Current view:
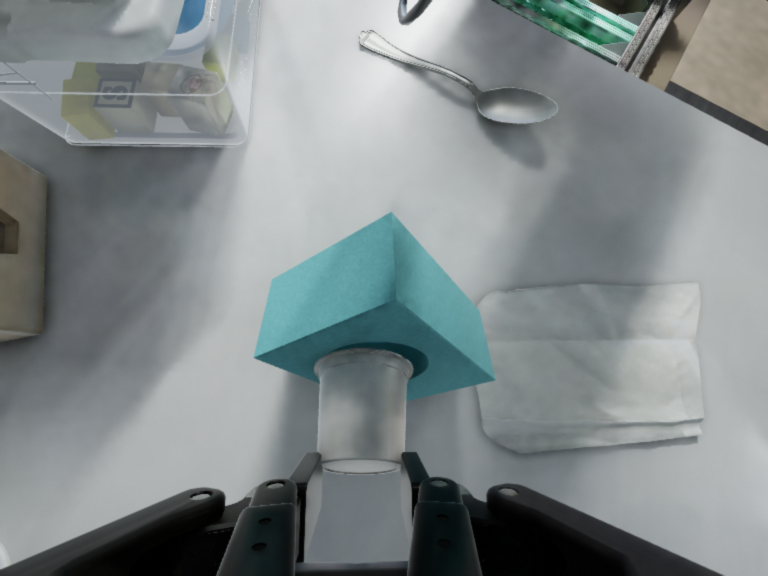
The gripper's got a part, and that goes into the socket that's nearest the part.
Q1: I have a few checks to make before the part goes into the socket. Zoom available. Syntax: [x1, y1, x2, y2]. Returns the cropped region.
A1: [250, 280, 510, 540]
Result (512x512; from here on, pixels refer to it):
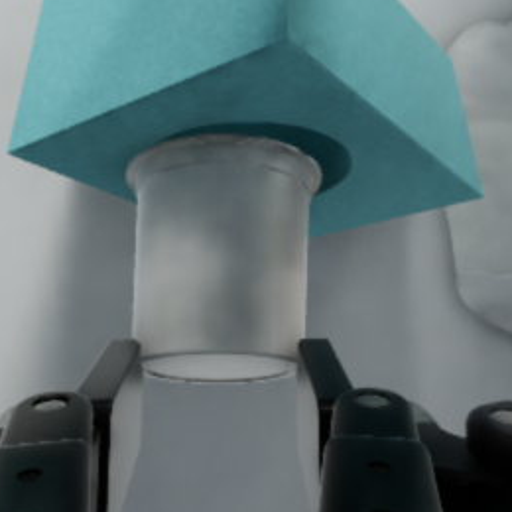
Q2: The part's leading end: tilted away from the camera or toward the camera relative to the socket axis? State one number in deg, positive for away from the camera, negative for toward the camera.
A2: 2
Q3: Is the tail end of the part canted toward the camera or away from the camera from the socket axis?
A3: Toward
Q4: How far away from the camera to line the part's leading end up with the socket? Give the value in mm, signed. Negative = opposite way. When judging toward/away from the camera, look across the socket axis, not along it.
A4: -3.5
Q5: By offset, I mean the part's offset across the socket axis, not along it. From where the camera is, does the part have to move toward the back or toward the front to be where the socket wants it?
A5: front
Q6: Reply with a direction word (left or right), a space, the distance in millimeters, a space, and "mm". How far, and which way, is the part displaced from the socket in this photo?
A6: left 5.8 mm
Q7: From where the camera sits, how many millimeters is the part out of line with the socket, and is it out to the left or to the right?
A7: 5.8 mm, to the left
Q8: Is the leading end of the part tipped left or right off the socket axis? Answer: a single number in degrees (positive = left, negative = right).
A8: -1
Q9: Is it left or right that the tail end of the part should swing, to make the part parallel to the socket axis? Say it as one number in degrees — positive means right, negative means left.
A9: 1
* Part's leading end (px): (224, 178)
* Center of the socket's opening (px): (247, 169)
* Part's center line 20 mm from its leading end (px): (221, 257)
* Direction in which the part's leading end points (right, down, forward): [-0.01, -0.78, 0.62]
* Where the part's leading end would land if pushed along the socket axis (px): (224, 175)
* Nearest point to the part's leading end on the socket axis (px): (247, 173)
